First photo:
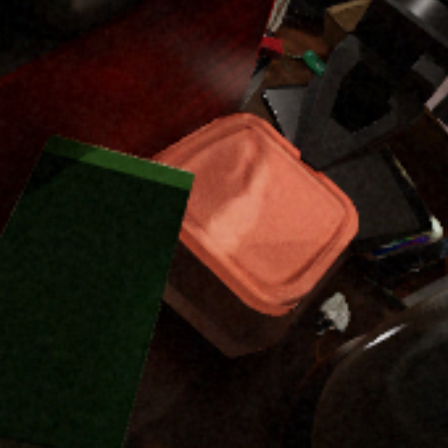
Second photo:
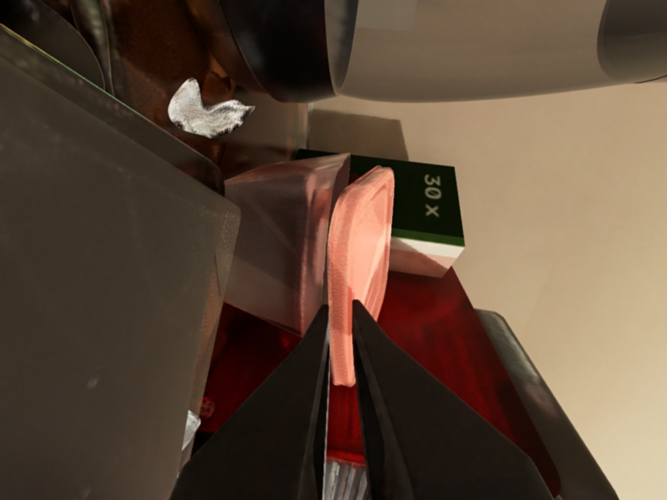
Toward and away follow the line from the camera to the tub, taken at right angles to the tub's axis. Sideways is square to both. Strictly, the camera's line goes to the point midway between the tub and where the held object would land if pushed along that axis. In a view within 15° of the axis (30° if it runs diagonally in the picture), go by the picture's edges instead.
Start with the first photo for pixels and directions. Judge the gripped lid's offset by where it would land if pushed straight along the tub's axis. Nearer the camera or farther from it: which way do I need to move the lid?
Nearer the camera.
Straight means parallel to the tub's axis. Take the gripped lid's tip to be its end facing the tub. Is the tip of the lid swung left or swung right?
It's swung left.
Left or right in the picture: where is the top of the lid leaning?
Right
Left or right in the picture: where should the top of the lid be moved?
Left
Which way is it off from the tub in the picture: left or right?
Left
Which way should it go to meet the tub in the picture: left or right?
Right
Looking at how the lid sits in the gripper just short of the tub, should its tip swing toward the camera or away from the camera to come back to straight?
Its tip should swing 10° away from the camera.
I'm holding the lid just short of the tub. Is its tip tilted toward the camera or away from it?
Toward the camera.
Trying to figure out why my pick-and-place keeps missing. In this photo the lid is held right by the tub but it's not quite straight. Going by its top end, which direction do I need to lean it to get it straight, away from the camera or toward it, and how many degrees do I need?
Toward the camera, 10°
